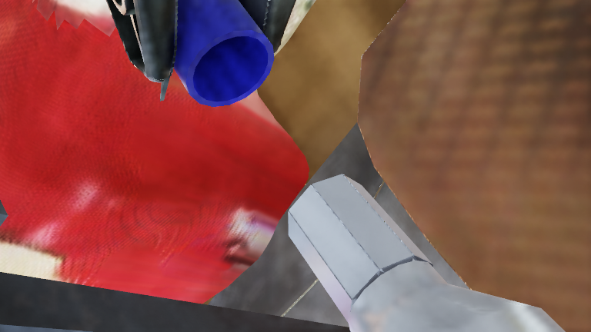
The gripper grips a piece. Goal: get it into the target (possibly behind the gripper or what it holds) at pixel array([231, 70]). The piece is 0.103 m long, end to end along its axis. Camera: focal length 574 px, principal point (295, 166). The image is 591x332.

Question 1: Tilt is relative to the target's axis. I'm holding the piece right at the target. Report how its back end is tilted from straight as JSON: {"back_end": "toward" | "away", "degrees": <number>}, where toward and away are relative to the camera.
{"back_end": "toward", "degrees": 14}
